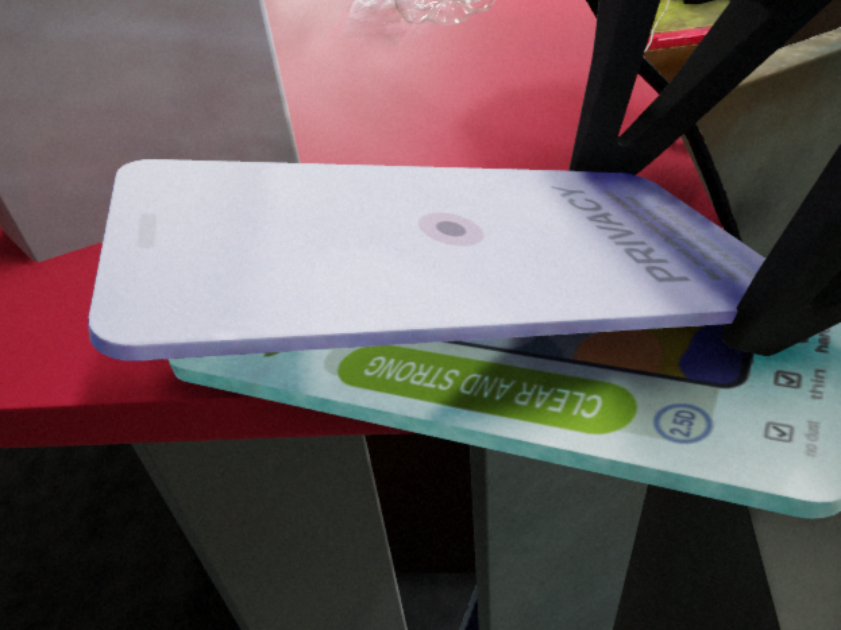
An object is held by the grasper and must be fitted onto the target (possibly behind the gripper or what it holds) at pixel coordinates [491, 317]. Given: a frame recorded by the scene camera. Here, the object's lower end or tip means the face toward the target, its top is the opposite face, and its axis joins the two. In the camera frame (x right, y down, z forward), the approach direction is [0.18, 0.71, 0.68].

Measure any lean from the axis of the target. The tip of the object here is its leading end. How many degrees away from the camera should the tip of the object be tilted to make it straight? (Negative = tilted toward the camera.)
6°

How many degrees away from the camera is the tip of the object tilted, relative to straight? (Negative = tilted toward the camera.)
-6°

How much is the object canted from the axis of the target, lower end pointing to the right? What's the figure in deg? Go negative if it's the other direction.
-18

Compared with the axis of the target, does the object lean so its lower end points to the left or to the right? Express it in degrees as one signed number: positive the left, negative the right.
18

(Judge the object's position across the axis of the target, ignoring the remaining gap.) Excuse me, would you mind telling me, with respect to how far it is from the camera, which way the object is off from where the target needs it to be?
Too near the camera

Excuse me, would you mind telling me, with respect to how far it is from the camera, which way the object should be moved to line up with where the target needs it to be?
Farther from the camera

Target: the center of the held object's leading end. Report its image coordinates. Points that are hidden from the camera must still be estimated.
(448, 244)

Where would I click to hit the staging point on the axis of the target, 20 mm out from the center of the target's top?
(490, 252)

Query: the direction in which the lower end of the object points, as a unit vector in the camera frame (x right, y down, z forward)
[-0.13, 0.76, 0.64]

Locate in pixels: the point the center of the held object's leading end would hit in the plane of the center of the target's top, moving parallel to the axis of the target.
(454, 337)

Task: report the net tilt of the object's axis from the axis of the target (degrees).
19°
